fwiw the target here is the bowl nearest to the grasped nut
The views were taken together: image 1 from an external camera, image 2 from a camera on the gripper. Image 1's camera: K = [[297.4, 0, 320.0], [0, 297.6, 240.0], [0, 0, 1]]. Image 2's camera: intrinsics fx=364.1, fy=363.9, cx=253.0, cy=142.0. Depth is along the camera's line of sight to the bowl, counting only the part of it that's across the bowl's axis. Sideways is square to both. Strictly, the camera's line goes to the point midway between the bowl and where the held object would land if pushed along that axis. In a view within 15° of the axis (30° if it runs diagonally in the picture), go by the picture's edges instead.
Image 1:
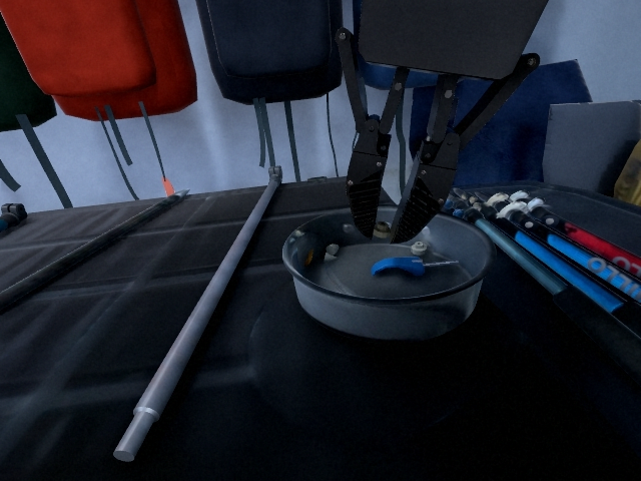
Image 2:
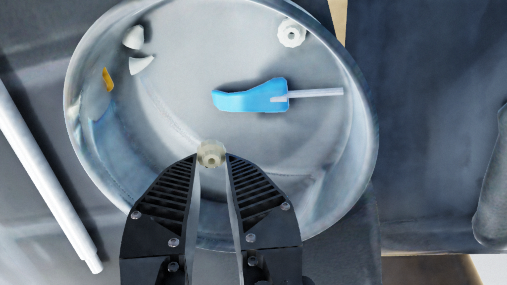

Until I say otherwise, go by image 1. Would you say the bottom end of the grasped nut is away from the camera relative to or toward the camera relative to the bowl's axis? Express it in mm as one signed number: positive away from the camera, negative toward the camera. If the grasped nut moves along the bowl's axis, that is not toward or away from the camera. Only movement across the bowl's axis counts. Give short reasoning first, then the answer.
Image 1: leading end at (380, 233), bowl at (381, 239)
Image 2: leading end at (211, 150), bowl at (215, 146)
Let g be the gap along the axis, d the offset away from image 1's camera, and s the offset to the right in image 1
s ≈ -0.9 mm
In image 1 it looks 5.0 mm out along the axis: 0.88 g + 0.47 d = 5.0
In image 2 it looks 2.4 mm out along the axis: 0.58 g - 0.76 d - 0.29 s = 2.4
Solving: g = 5.1 mm, d = 1.1 mm
Answer: 1.1

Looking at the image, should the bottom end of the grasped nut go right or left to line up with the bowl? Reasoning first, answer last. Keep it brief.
Leading end at (380, 233), bowl at (381, 239)
Gap along the axis ≈ 5.1 mm
Pushed straight in, it lands at (380, 239)
Its miss has a component of 1.2 px left
Scale that way ≈ 1.27 px/mm
Offset = 1.2 / 1.27 = 0.9 mm
Answer: right

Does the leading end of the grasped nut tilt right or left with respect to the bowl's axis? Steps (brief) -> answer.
Leading end at (380, 233)
10 mm back along its center line: (383, 222)
If it were straight, that would be at (380, 222)
The difference has a component of 3.0 px right
At about 1.31 px/mm, that's 3.0 / 1.31 = 2.3 mm
Its tail end leans asin(2.3 / 10) = 13° that way, so its leading end points left
Answer: left

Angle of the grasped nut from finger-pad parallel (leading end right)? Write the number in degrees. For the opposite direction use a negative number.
0
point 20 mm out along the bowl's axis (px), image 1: (381, 216)
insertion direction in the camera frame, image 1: [0.09, 0.88, 0.46]
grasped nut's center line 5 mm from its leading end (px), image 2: (211, 156)
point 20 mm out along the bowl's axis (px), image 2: (206, 170)
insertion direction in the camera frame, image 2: [0.12, -0.54, 0.83]
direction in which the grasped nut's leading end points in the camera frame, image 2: [-0.11, -0.56, 0.82]
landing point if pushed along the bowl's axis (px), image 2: (213, 144)
